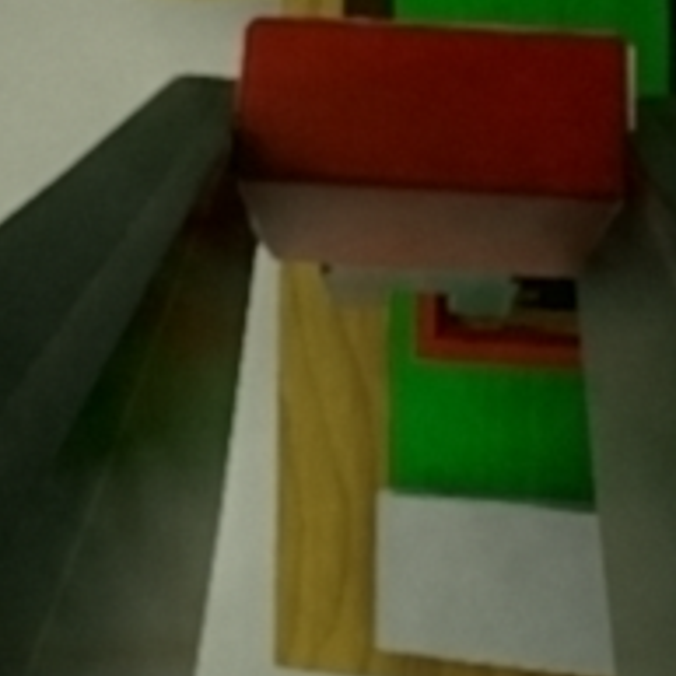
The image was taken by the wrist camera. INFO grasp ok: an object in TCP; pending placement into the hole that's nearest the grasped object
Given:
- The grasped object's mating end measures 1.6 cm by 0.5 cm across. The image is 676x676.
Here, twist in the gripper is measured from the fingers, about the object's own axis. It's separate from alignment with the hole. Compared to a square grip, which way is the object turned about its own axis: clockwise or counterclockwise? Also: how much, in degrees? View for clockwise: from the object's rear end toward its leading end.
0°
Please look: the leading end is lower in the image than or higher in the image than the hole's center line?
Higher
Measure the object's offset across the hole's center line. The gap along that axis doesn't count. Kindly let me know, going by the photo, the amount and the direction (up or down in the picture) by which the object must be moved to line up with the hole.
Down, 3 mm
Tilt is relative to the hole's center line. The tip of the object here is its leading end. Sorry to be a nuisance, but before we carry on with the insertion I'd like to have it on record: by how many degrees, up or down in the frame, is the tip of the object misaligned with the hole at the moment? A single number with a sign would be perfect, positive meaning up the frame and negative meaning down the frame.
-19°
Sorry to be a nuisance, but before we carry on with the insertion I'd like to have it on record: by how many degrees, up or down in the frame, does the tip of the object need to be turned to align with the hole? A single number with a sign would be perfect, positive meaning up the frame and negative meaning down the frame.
+19°
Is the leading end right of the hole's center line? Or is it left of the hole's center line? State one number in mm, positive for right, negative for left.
-8
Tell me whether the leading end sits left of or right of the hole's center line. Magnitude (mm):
Left, 8 mm
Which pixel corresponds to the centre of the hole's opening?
[527, 305]
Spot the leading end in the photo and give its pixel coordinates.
[418, 291]
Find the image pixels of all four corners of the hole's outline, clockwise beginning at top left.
[440, 268], [616, 275], [617, 344], [440, 334]
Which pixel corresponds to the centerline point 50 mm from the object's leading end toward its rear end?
[433, 113]
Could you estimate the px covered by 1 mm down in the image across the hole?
10.3
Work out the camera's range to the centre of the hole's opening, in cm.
13.3 cm
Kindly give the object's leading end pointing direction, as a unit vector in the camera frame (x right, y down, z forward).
[0.01, 0.38, 0.92]
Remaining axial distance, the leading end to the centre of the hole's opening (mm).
Can't tell exactly from nearly end-on: about 5 to 20 mm. A look from the side would settle it.
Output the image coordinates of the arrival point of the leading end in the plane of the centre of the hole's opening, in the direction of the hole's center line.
[448, 276]
